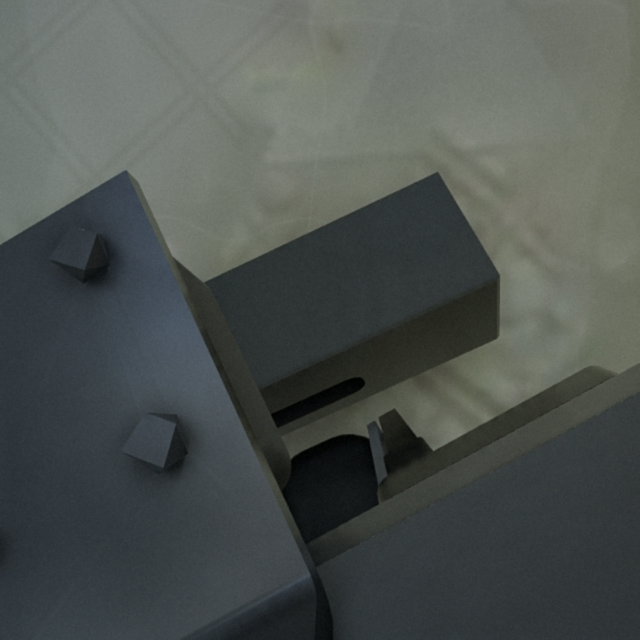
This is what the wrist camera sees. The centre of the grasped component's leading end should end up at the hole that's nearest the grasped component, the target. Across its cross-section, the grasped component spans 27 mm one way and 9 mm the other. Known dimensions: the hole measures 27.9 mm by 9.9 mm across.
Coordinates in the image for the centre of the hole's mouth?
(307, 406)
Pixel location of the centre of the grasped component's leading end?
(319, 446)
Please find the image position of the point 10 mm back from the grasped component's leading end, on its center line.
(335, 486)
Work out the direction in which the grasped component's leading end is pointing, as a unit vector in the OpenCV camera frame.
[-0.35, -0.78, 0.52]
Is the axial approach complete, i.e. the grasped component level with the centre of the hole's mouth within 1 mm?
No
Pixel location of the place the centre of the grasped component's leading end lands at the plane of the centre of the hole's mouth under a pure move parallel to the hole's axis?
(308, 418)
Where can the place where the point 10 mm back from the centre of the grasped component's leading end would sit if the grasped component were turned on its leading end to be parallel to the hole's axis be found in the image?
(335, 487)
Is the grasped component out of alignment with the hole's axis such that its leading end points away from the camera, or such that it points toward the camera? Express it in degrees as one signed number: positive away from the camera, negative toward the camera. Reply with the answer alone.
+5
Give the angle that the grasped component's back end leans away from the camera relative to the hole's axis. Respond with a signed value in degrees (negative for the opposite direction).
-5
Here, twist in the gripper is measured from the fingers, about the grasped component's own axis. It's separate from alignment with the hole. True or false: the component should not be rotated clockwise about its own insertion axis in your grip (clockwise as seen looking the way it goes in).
True
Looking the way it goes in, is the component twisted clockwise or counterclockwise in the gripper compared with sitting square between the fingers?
It's twisted clockwise in the gripper.
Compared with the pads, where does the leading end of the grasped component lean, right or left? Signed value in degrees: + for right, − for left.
+3
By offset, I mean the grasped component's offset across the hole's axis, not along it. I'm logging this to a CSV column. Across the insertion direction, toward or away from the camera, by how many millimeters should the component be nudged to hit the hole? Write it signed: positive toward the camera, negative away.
7.6
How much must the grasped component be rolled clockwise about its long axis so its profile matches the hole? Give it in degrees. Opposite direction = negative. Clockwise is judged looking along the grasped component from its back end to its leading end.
-3
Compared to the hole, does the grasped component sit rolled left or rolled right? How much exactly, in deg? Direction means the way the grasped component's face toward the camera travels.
3 deg right
